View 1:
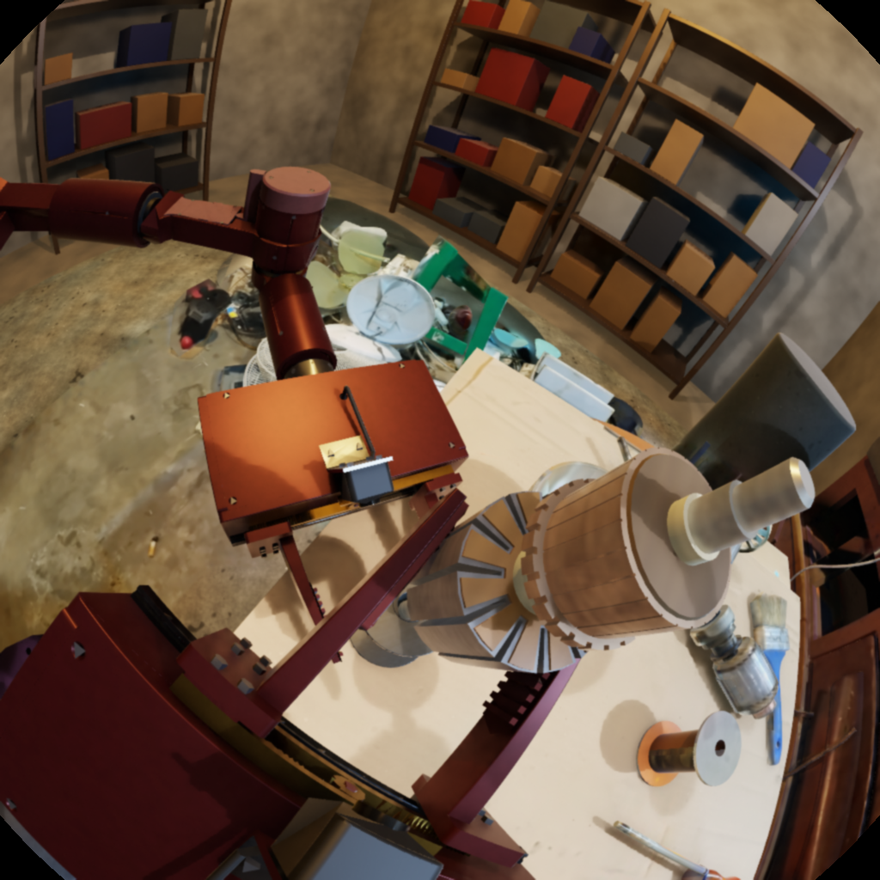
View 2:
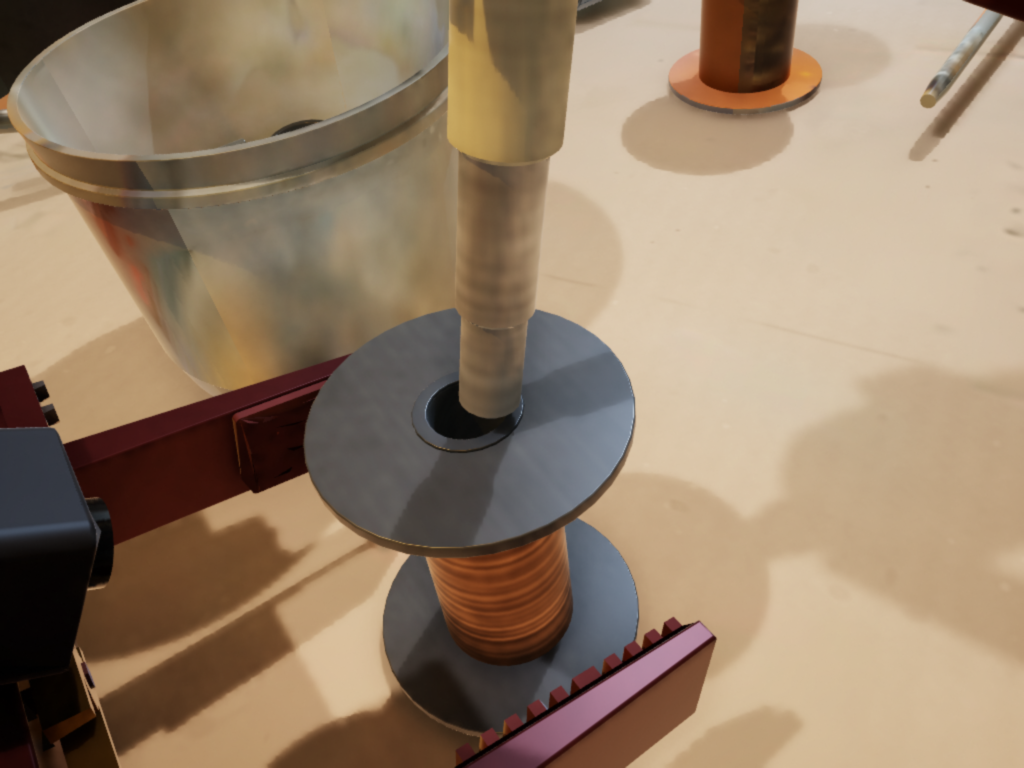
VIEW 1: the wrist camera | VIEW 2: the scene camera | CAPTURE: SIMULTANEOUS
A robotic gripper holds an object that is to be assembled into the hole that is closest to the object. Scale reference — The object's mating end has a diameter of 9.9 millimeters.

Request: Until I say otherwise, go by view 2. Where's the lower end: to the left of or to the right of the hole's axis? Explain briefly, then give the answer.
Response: Lower end at (489, 402), hole at (467, 408)
Gap along the axis ≈ 3.1 mm
Pushed straight in, it lands at (491, 415)
Its miss has a component of 22.7 px right
Scale that way ≈ 6.07 px/mm
Offset = 22.7 / 6.07 = 3.7 mm
Answer: right
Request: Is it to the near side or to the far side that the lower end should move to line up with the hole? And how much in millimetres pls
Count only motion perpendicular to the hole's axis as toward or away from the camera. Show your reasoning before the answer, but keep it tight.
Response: View 2: lower end at (489, 402), hole at (467, 408)
View 1: lower end at (407, 610), hole at (410, 604)
Let g be the gap along the axis, d the offset away from view 2's camera, and s the offset to the right in view 2
s ≈ 3.7 mm
In view 2 it looks 0.2 mm out along the axis: 0.71 g + 0.71 d - 0.01 s = 0.2
In view 1 it looks 0.4 mm across the axis (right is positive): 0.74 d + 0.67 s = 0.4
Solving: g = 3.1 mm, d = -2.8 mm
Answer: 2.8 mm to the far side
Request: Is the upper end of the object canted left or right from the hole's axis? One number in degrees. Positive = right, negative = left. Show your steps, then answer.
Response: Lower end at (489, 402)
50 mm back along its center line: (507, 99)
If it were straight, that would be at (436, 116)
The difference has a component of 74.4 px right
At about 8.09 px/mm, that's 74.4 / 8.09 = 9.2 mm
Its upper end leans asin(9.2 / 50) = 11° that way, so its lower end points left
Answer: 11
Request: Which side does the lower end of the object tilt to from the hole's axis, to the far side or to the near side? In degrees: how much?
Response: 3° to the near side
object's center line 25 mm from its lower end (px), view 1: (422, 607)
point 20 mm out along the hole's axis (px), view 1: (420, 594)
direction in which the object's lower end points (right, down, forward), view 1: [-0.35, 0.44, 0.83]
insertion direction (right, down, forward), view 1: [-0.29, 0.60, 0.74]
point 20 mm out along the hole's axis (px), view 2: (447, 315)
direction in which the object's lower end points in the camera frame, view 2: [-0.06, 0.77, 0.63]
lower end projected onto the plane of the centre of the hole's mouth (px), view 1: (405, 611)
